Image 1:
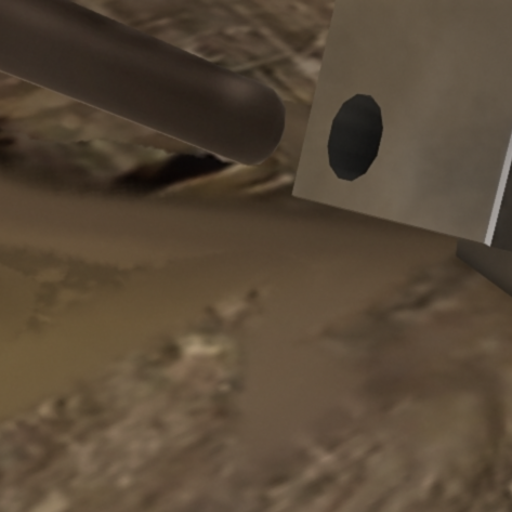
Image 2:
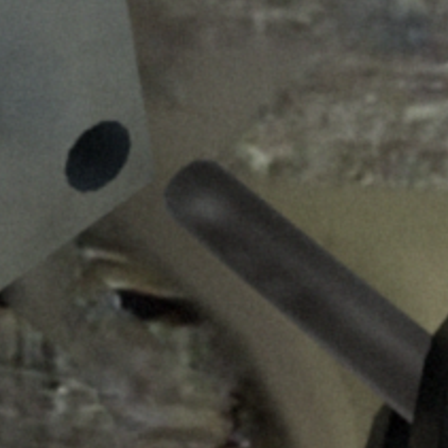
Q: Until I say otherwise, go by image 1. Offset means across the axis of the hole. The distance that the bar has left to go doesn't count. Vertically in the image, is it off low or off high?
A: Low
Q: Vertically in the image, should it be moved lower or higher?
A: Higher
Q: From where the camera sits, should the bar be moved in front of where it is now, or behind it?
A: behind
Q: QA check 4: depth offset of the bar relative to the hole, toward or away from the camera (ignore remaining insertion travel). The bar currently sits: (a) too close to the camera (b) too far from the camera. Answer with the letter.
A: a
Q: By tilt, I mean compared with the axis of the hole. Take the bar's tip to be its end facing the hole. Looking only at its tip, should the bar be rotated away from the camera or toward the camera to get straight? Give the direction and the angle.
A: Away from the camera, 9.4°
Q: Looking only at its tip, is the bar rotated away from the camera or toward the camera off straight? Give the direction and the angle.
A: Toward the camera, 9.4°
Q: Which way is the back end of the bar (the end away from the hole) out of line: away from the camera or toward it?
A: Away from the camera
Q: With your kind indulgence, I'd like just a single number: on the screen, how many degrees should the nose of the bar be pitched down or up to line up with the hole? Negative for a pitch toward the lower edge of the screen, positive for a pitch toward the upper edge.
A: +4.4°
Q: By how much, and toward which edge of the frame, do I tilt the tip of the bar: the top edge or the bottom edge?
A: 4.4° toward the top edge
